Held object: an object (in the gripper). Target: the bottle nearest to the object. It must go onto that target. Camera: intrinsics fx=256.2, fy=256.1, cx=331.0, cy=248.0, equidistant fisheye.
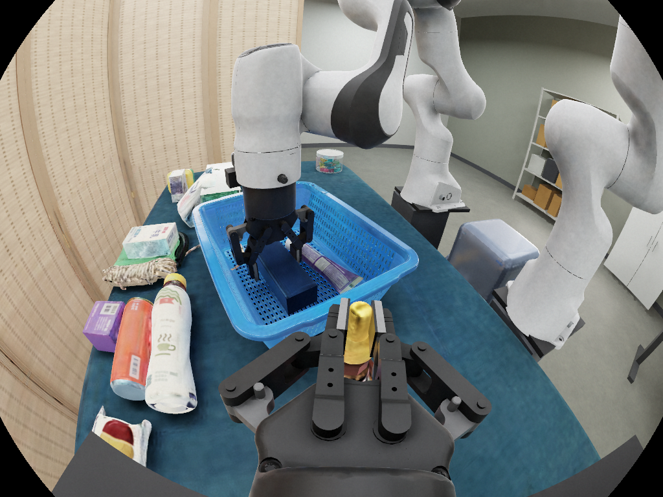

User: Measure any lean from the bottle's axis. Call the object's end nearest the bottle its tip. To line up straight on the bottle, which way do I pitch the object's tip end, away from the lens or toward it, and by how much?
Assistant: Away from the lens, 3°
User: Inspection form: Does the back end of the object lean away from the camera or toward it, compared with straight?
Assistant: The back end leans 3° away from the camera.
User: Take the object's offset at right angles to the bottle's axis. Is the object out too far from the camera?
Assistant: Yes
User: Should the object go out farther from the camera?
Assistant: No
